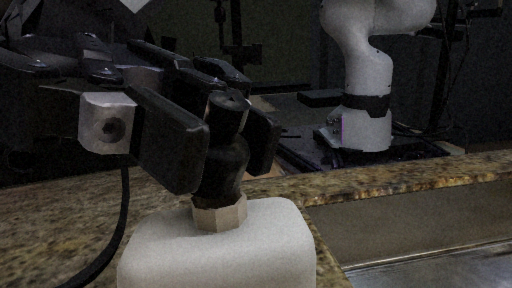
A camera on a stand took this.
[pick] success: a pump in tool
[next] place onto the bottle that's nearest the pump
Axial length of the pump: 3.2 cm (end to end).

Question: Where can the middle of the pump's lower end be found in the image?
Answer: (208, 177)
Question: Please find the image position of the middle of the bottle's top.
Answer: (218, 196)
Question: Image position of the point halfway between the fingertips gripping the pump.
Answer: (234, 160)
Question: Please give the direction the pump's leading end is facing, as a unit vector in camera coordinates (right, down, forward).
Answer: [-0.30, 0.82, 0.48]
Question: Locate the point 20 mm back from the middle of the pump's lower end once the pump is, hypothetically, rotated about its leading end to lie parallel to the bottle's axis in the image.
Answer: (202, 122)
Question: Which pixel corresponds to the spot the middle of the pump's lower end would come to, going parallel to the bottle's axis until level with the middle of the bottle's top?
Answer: (210, 194)
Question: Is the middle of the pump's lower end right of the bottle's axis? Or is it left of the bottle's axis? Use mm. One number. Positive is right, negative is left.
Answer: -3
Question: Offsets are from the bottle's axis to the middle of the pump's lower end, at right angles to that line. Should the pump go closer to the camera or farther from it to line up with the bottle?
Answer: Closer
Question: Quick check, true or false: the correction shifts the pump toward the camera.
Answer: True
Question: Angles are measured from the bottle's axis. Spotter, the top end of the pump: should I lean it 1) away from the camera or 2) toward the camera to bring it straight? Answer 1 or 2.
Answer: 1
